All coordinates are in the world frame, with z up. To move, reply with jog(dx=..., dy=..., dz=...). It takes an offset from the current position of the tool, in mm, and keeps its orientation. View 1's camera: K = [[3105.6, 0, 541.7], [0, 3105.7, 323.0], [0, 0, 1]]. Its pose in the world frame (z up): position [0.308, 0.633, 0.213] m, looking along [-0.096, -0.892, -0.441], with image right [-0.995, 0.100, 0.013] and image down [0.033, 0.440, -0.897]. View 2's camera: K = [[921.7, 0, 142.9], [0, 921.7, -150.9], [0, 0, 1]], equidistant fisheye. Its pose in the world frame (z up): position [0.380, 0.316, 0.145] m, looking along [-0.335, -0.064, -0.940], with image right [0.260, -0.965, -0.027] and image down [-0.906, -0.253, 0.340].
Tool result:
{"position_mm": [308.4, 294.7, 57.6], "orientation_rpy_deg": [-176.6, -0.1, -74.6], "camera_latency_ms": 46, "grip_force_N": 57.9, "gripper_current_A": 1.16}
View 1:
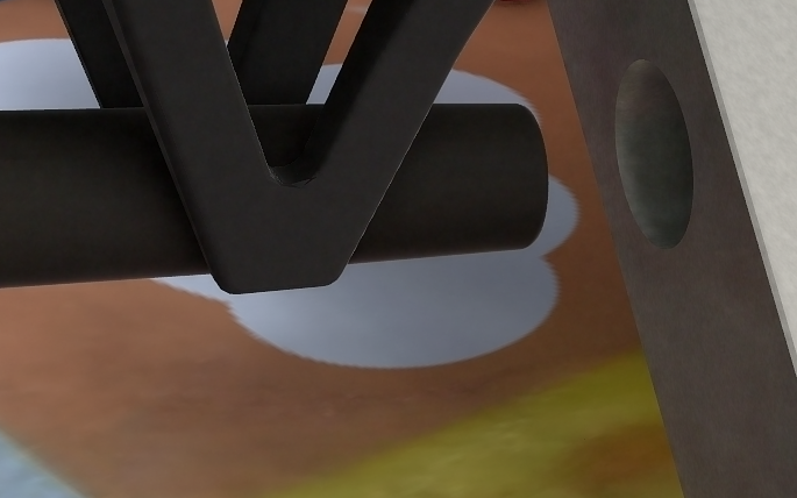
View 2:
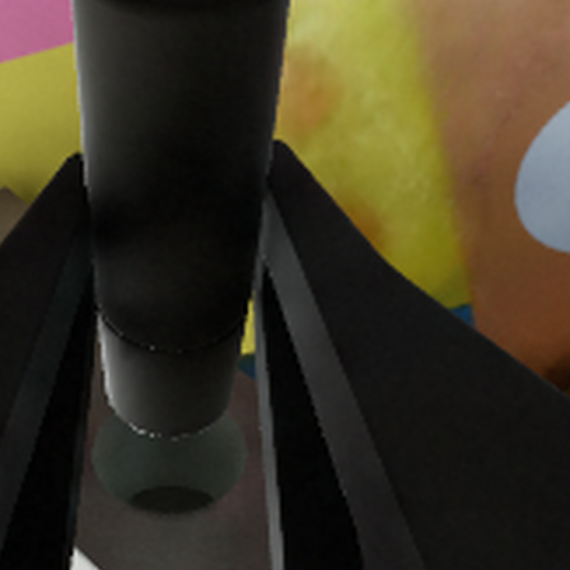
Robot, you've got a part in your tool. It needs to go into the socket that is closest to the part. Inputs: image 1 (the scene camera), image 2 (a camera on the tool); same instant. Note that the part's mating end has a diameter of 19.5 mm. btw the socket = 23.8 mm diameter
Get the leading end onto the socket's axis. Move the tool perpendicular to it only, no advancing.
jog(dx=-0.1, dy=0.2, dz=0.3)
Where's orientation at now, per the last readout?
[-176.6, -0.1, -74.6]
